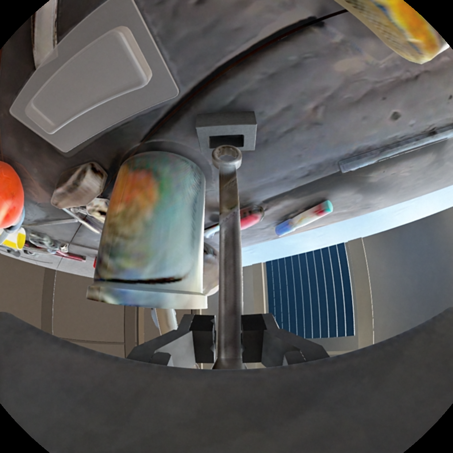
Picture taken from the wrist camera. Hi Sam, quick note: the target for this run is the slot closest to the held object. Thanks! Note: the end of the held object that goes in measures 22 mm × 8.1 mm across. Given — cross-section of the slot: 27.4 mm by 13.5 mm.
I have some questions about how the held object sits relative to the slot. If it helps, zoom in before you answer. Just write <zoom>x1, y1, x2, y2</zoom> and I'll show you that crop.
<zoom>140, 90, 290, 240</zoom>
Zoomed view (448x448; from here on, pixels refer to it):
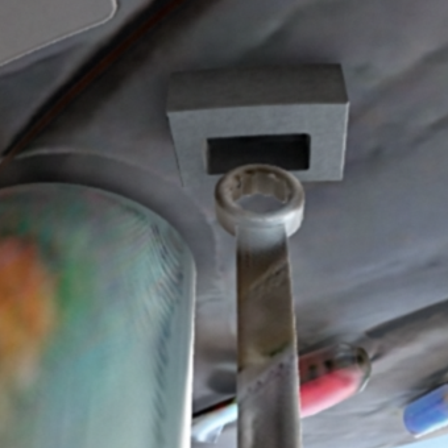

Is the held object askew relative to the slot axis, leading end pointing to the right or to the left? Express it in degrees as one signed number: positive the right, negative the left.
1

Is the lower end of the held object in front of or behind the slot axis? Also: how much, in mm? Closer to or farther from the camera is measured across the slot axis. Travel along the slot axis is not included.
Behind, 6 mm

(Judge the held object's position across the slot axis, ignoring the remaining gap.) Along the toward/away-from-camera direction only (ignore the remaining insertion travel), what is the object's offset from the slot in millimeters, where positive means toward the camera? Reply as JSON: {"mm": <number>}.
{"mm": -6}

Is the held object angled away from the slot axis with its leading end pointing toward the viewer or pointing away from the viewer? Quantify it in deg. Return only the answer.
Away, 6°
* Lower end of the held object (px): (257, 174)
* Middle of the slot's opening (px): (256, 154)
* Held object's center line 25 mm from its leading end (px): (257, 242)
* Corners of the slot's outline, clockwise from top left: (199, 138), (311, 133), (309, 170), (206, 175)
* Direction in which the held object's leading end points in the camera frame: [-0.01, -0.88, 0.47]
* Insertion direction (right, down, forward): [-0.02, -0.93, 0.37]
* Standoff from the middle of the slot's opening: 2 mm
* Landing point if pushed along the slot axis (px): (257, 170)
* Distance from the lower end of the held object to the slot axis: 6 mm
